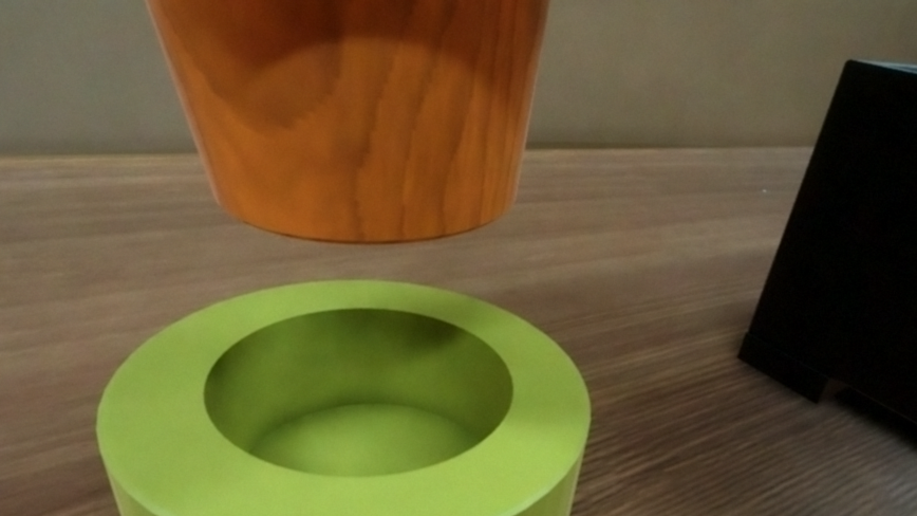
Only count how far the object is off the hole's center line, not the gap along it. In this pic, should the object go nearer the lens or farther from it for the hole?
Nearer

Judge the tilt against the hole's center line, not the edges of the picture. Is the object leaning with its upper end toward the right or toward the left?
Its upper end is leaning toward the left.

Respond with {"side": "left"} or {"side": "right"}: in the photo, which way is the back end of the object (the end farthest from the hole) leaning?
{"side": "left"}

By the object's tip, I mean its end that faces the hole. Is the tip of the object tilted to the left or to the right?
The tip is tilted to the right.

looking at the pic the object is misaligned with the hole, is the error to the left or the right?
to the right
